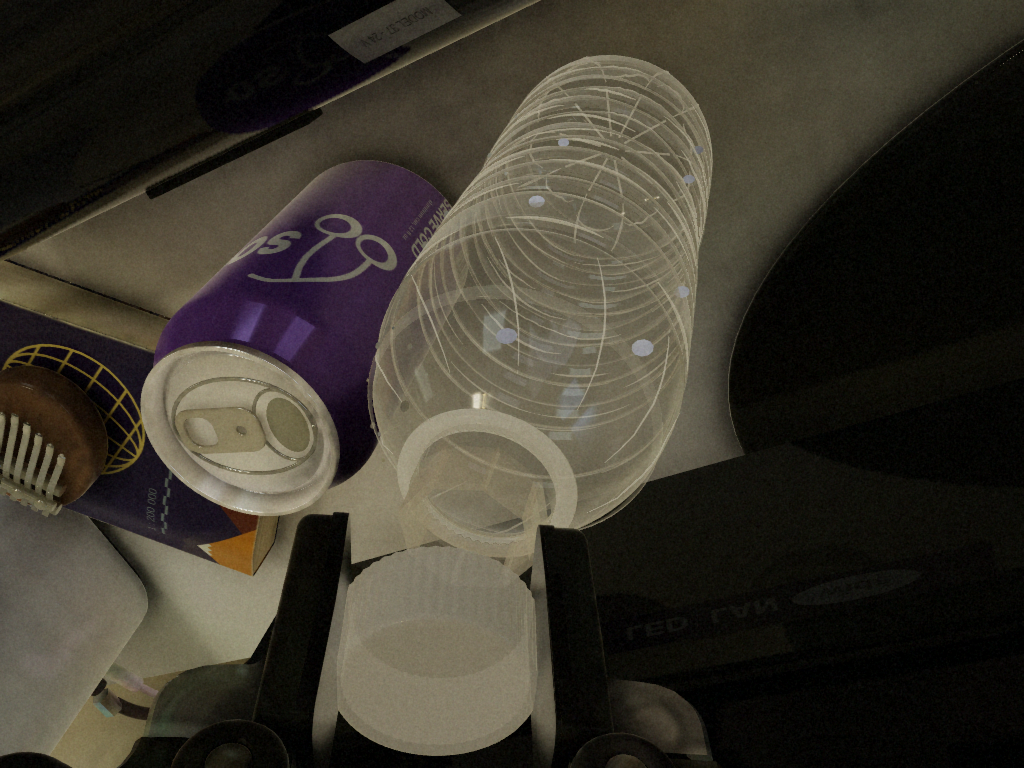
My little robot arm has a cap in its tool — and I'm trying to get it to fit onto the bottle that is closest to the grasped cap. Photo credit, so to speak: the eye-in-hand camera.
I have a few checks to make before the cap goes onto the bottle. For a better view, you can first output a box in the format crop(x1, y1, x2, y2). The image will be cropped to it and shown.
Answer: crop(280, 400, 630, 750)
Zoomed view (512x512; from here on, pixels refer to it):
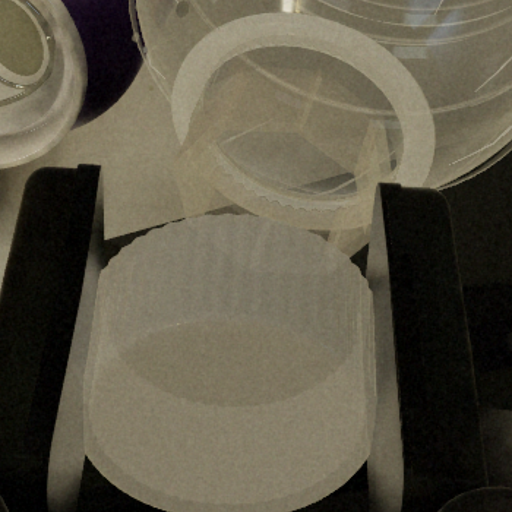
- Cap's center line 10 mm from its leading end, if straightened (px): (204, 398)

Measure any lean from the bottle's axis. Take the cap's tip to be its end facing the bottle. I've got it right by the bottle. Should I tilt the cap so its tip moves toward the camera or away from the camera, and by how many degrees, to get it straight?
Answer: Tip toward the camera, 4.5°

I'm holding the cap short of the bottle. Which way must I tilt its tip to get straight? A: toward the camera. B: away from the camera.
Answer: A
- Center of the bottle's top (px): (275, 200)
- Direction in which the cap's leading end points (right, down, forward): [-0.02, -0.54, 0.84]
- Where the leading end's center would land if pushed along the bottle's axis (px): (277, 200)
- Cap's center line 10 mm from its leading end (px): (228, 399)

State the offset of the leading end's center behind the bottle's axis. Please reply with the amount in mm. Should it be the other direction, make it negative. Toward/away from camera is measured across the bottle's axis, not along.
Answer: -0.1

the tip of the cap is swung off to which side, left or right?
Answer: left
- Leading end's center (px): (233, 320)
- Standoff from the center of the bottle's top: 18.2 mm
